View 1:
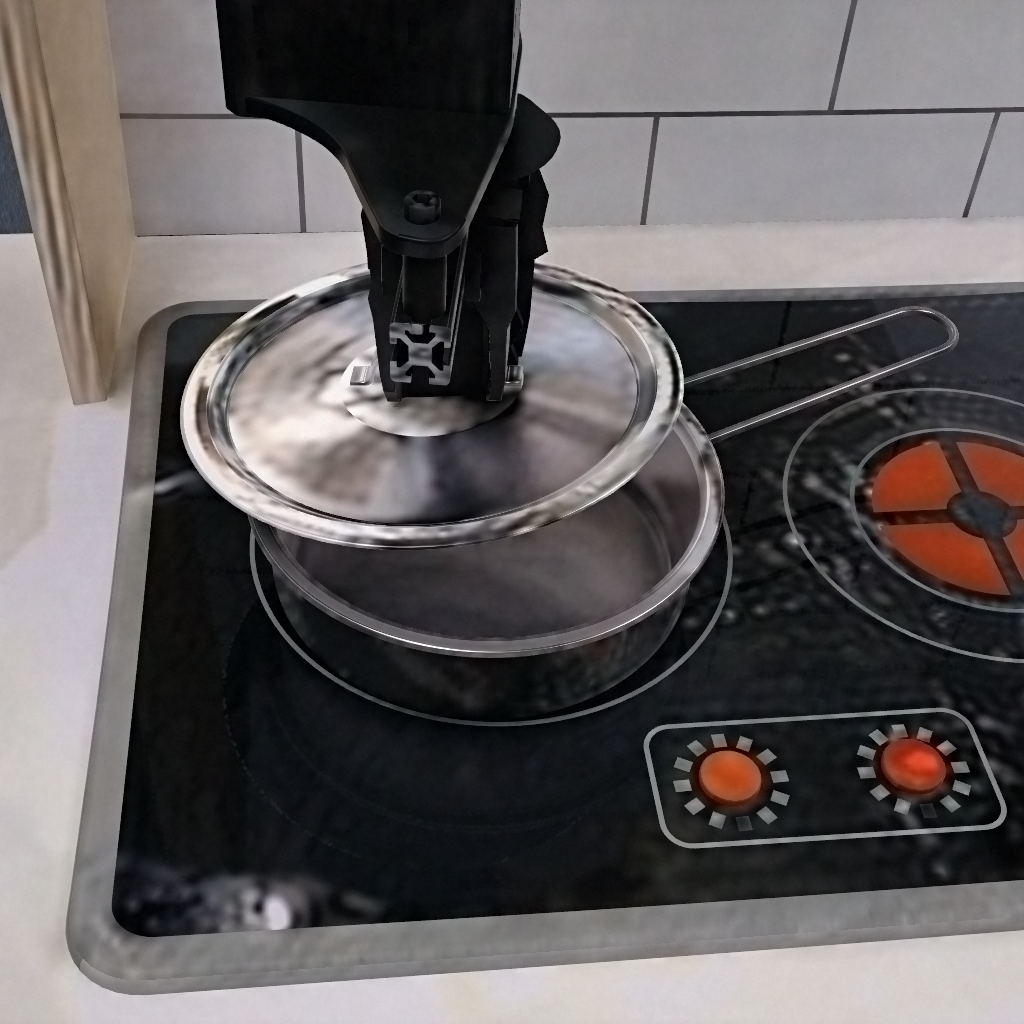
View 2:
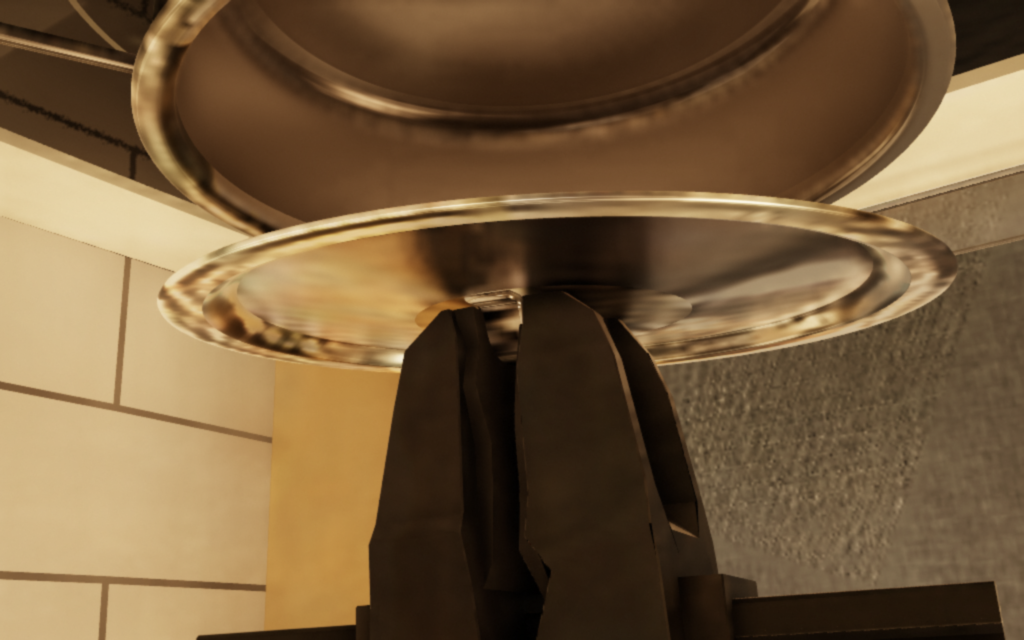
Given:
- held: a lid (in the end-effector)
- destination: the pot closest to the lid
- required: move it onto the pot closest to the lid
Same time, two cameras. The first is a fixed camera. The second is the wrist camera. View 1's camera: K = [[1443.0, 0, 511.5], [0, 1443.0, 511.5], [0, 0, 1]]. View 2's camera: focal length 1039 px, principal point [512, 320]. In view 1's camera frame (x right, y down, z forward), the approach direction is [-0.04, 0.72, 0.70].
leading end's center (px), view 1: [432, 393]
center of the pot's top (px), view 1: [485, 468]
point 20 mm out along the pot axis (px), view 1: [488, 393]
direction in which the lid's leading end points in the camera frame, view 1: [0.05, 0.76, 0.65]
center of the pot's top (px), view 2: [542, 148]
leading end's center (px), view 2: [552, 294]
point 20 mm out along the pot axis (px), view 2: [552, 296]
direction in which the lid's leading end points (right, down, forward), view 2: [-0.03, -0.98, 0.20]
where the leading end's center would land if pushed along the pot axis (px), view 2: [545, 190]
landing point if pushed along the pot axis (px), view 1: [432, 450]
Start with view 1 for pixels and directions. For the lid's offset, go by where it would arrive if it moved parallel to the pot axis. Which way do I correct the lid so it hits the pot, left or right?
right
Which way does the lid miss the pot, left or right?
left
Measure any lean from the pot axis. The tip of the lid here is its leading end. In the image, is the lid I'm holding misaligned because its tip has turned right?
Yes
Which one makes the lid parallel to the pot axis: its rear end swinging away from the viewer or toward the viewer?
toward
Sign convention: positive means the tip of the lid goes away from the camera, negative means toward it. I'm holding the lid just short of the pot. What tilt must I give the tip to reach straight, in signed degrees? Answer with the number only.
4
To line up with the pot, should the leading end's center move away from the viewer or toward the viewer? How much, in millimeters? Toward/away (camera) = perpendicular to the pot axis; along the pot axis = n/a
toward, 5.3 mm
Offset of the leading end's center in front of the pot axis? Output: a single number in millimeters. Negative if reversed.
-5.3
